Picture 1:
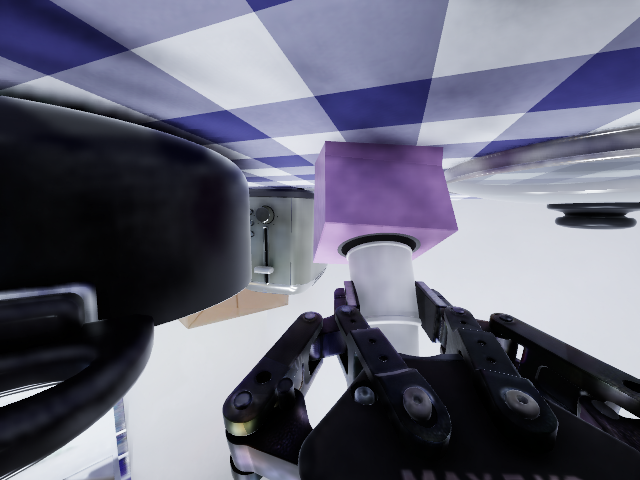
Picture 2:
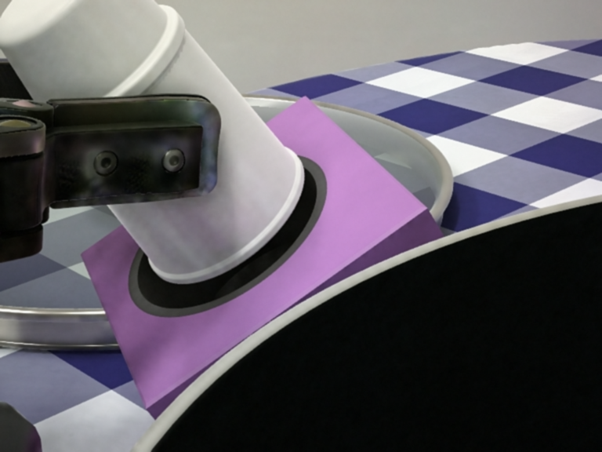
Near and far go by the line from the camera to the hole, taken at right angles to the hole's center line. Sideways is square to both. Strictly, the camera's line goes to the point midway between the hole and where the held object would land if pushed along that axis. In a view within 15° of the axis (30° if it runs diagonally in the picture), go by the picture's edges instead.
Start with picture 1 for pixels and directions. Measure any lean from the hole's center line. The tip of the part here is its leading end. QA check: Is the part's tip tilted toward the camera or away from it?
The tip is tilted 3° away from the camera.
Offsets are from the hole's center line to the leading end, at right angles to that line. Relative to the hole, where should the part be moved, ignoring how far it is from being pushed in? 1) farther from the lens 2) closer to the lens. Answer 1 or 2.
2
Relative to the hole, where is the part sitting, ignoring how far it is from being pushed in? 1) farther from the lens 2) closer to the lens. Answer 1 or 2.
1
